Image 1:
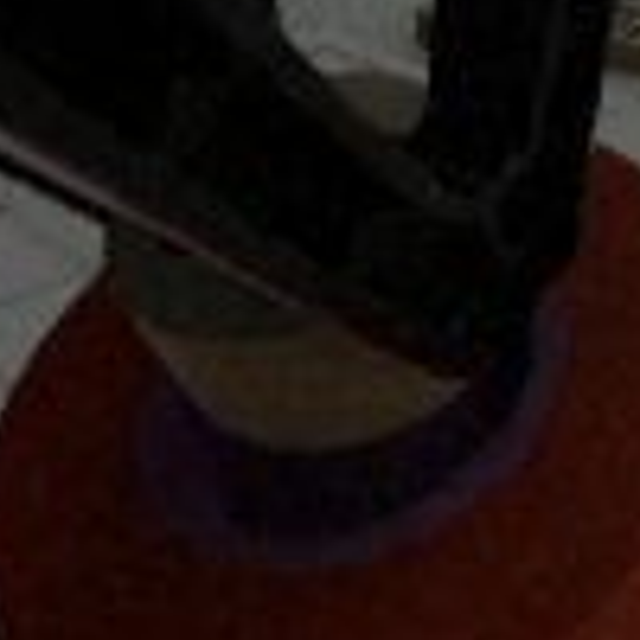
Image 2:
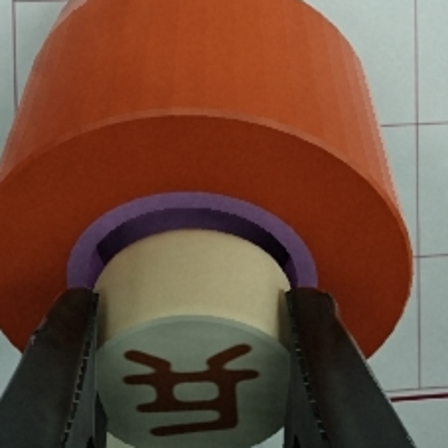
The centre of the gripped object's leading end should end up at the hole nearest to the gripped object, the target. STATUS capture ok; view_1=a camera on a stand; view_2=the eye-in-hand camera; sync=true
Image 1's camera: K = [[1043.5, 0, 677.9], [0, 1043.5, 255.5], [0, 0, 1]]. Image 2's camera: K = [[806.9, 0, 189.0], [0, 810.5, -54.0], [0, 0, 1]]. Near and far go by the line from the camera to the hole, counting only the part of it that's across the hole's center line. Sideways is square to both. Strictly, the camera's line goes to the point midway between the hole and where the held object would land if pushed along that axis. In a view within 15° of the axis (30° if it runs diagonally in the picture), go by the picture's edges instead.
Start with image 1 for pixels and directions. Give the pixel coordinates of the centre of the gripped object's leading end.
x=358, y=308
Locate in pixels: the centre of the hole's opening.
x=353, y=365
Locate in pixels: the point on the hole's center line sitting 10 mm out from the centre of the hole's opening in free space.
x=299, y=280
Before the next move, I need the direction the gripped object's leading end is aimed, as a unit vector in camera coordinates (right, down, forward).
[0.10, 0.66, 0.74]
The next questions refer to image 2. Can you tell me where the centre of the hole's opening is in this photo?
x=191, y=284
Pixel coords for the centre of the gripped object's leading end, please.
x=192, y=298
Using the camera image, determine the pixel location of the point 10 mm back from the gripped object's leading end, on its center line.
x=192, y=372
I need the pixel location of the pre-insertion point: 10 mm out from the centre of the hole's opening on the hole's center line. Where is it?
x=188, y=355
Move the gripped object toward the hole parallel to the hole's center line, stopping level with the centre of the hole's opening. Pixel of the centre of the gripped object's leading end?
x=193, y=271
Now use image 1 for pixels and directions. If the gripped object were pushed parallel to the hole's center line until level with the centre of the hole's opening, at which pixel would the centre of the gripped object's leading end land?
x=377, y=341
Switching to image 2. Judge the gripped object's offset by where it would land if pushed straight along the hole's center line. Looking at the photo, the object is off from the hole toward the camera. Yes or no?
Yes
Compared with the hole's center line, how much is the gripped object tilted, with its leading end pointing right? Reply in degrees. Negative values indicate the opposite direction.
-2
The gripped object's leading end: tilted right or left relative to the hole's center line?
Left
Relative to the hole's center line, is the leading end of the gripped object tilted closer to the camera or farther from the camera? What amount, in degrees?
1 deg farther
